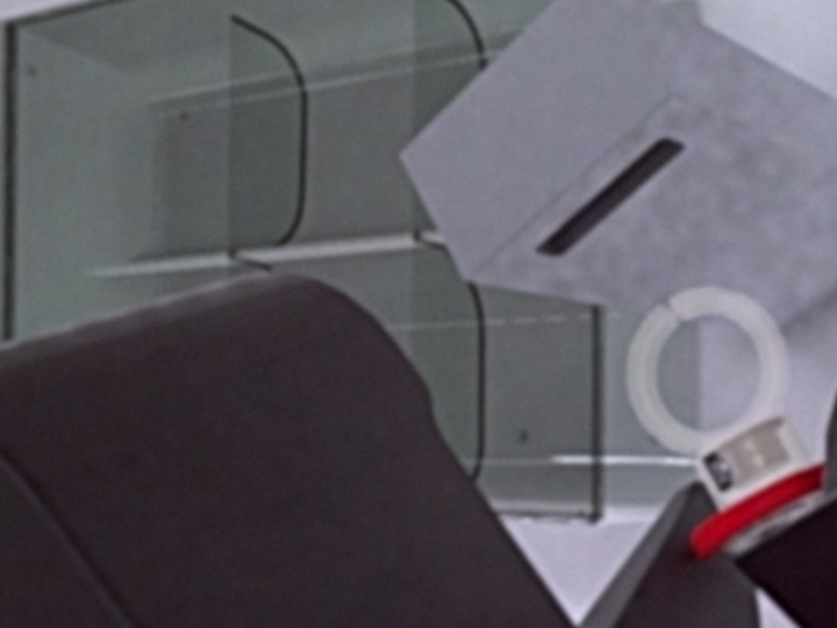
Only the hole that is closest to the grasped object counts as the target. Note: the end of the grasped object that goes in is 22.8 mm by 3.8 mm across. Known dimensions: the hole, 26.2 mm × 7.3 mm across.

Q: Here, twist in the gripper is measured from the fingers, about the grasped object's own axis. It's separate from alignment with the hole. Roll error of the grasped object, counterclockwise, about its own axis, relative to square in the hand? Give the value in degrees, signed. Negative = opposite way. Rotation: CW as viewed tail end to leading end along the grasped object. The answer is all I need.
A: -5
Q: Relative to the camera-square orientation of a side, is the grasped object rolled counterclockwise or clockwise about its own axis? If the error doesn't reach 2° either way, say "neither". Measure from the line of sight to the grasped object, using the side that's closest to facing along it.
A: counterclockwise
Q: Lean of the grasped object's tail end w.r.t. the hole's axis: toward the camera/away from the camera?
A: away
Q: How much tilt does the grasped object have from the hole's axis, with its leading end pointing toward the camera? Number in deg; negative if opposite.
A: 5
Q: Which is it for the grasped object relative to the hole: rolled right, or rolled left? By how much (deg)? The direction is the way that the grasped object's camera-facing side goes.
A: right, 6°
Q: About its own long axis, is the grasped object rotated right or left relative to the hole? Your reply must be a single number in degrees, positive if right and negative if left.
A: 6
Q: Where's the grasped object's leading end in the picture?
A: [667, 302]
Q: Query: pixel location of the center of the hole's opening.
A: [608, 199]
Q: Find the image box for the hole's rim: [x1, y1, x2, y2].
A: [530, 134, 689, 258]
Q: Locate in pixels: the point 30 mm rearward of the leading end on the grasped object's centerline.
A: [772, 492]
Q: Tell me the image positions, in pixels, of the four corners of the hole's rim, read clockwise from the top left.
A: [530, 252], [662, 134], [689, 145], [559, 258]
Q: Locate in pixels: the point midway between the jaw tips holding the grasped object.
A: [787, 464]
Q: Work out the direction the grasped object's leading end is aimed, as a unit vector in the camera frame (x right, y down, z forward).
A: [-0.47, -0.86, 0.20]
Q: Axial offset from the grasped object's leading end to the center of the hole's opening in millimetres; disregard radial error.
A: 18.0 mm
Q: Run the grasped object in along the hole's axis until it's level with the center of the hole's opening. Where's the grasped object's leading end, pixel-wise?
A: [608, 199]
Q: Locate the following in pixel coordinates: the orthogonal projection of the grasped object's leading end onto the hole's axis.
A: [667, 302]
